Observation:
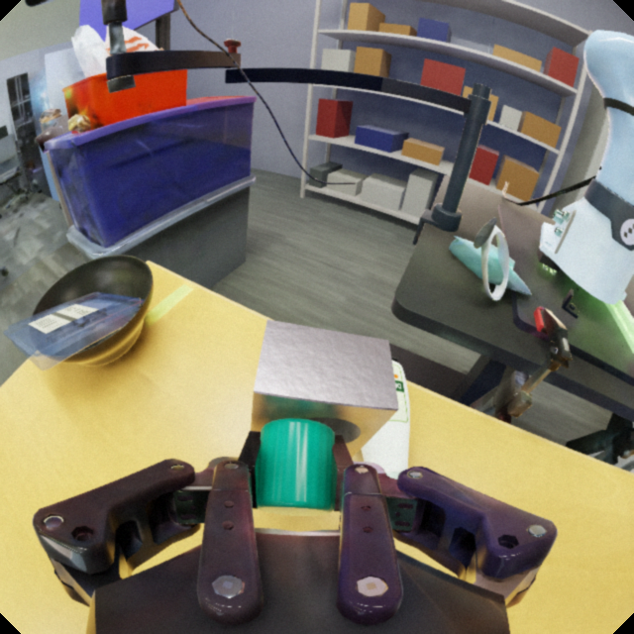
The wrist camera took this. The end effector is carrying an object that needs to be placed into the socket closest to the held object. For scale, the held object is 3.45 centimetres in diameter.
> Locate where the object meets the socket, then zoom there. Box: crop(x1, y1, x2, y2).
crop(170, 310, 410, 550)
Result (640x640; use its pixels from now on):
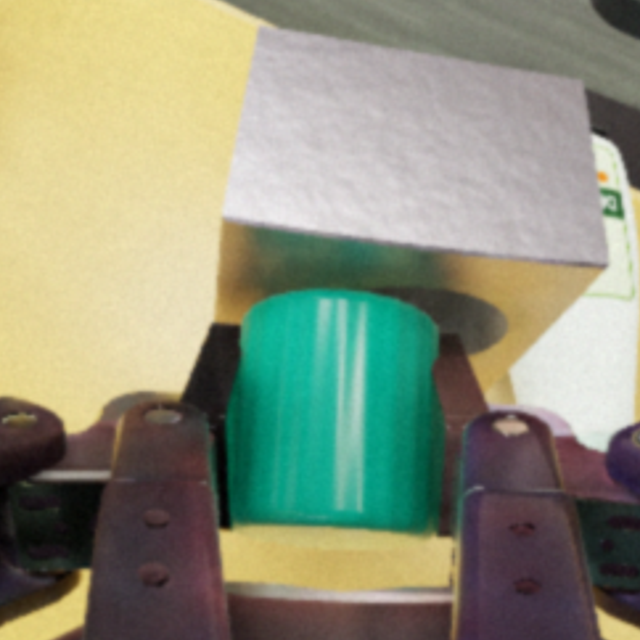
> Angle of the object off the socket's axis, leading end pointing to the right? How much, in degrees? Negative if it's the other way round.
-0.7
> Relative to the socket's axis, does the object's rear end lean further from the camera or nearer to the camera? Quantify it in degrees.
0.4° further
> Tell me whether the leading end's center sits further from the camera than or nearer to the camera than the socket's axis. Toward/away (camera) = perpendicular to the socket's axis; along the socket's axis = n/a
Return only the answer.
Nearer
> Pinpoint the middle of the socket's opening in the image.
(408, 329)
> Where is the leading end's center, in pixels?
(340, 326)
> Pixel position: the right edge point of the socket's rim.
(507, 331)
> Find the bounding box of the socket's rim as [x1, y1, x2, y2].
[308, 286, 509, 363]
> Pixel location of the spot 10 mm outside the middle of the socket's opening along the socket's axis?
(407, 378)
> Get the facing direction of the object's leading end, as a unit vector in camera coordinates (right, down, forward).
[0.02, -0.71, 0.70]
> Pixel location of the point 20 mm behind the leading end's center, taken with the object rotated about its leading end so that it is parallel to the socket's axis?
(332, 433)
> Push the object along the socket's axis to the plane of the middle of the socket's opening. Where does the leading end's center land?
(341, 309)
